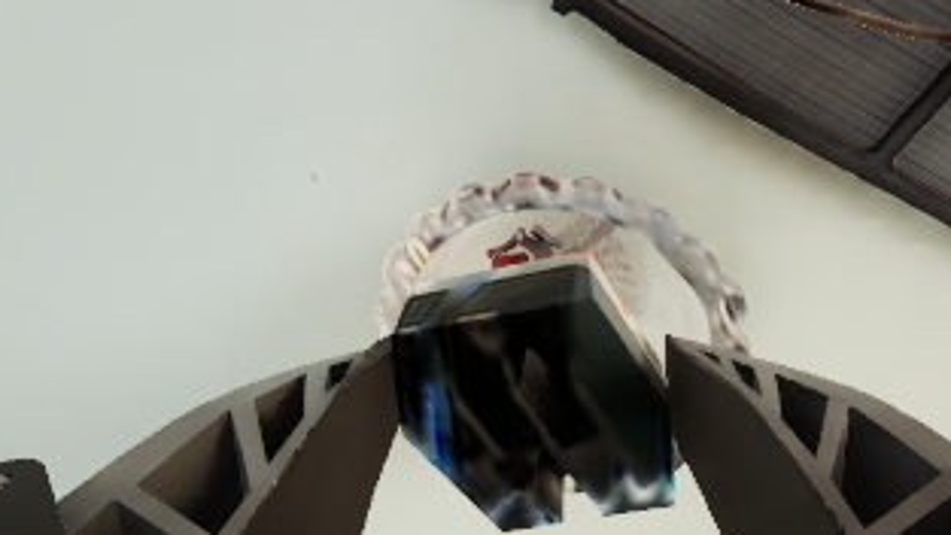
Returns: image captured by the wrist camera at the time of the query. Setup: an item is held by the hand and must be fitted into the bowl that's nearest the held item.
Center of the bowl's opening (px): (554, 358)
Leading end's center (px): (541, 369)
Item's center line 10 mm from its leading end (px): (542, 403)
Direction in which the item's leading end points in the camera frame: [-0.03, -0.38, 0.92]
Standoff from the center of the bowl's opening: 19.6 mm
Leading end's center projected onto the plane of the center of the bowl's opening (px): (556, 311)
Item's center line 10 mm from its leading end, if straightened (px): (532, 406)
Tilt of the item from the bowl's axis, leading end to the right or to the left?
Left
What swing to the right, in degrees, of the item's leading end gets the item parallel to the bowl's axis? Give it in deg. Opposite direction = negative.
10
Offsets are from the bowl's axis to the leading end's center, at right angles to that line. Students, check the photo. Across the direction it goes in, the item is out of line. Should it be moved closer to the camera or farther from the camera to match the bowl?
Farther
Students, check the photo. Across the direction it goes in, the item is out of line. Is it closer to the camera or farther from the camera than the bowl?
Closer
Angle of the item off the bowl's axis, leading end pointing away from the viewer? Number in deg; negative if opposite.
6
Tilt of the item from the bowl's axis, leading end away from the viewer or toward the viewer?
Away
